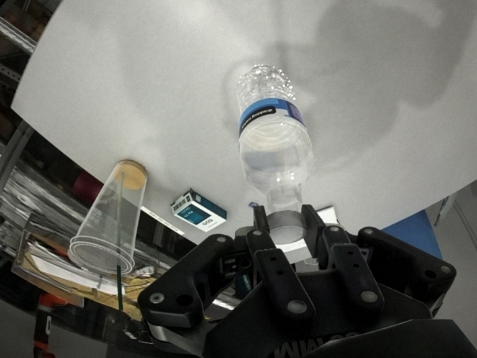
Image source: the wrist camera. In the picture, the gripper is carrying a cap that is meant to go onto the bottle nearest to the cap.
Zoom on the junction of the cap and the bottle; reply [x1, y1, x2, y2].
[230, 180, 330, 280]
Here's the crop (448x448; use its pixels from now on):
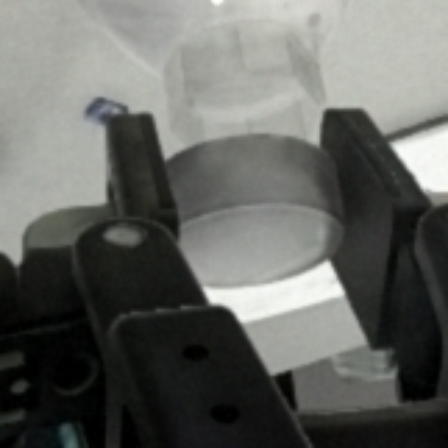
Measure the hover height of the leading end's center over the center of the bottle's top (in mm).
7.0 mm
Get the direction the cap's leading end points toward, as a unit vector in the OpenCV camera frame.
[-0.01, -0.78, 0.62]
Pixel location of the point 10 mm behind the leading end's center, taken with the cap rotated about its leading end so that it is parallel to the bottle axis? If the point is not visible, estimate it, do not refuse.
[247, 236]
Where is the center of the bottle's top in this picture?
[248, 117]
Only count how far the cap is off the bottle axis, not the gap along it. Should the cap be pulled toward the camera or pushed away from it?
pulled
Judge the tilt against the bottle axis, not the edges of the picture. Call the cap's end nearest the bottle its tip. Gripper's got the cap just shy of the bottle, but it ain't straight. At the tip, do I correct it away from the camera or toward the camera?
Away
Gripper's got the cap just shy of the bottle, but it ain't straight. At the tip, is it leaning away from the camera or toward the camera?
Toward
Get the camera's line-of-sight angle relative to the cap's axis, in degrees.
62.0°
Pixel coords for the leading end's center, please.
[240, 180]
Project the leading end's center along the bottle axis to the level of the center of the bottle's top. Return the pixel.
[234, 144]
